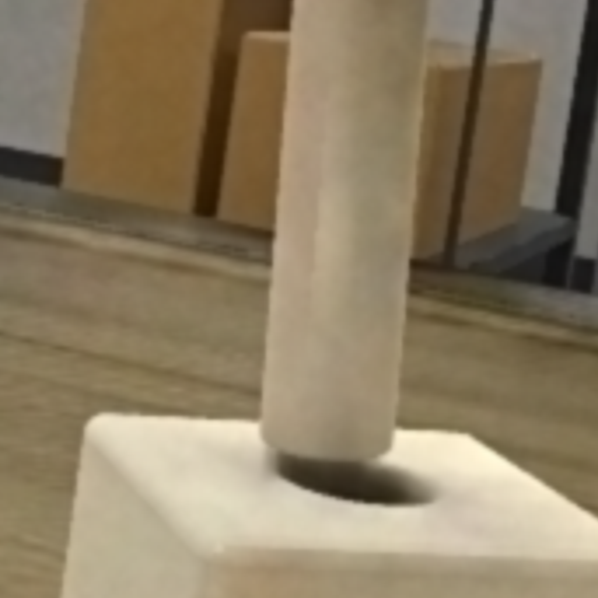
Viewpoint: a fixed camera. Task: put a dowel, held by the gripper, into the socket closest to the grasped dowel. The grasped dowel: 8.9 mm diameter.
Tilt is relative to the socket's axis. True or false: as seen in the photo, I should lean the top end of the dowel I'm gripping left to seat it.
False
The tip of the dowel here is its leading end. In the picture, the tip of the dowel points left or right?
right
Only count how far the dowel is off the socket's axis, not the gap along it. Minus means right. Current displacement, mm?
2.5 mm
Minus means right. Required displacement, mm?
-2.5 mm
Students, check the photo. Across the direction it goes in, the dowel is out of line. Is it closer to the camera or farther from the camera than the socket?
Farther
